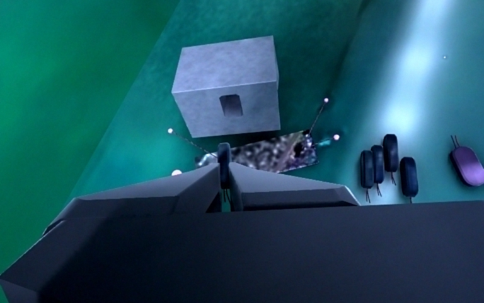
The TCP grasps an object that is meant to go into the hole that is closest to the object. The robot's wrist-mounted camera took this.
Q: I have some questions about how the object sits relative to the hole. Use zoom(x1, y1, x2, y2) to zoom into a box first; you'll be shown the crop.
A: zoom(130, 20, 330, 220)
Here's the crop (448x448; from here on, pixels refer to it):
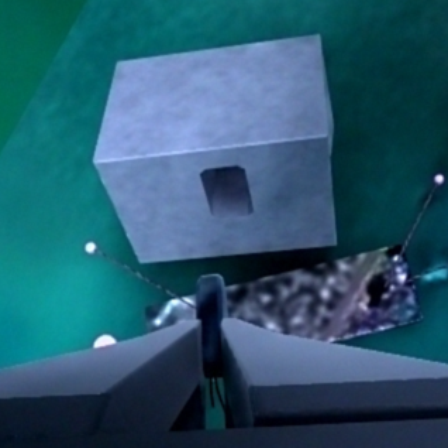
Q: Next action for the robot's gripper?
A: Swing the object's back end 4 degrees left, pivoting on its leading end. Twist it 3 degrees counterclockwise, as seen from its back end. Move the object 0.0022 m right. Then slide it straight in.
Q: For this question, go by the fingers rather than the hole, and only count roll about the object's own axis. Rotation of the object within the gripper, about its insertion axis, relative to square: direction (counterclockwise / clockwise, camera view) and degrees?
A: counterclockwise, 6°
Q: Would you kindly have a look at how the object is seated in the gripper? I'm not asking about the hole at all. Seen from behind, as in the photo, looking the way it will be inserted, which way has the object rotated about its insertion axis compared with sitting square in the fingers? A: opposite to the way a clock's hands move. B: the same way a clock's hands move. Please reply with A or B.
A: A
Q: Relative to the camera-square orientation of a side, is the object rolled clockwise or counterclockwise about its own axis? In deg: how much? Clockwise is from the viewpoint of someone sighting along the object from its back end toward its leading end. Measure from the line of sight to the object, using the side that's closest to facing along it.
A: 8 degrees counterclockwise
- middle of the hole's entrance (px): (227, 193)
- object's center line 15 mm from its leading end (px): (213, 343)
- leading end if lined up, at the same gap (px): (222, 285)
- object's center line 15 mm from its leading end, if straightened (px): (207, 342)
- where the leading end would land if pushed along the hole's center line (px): (218, 189)
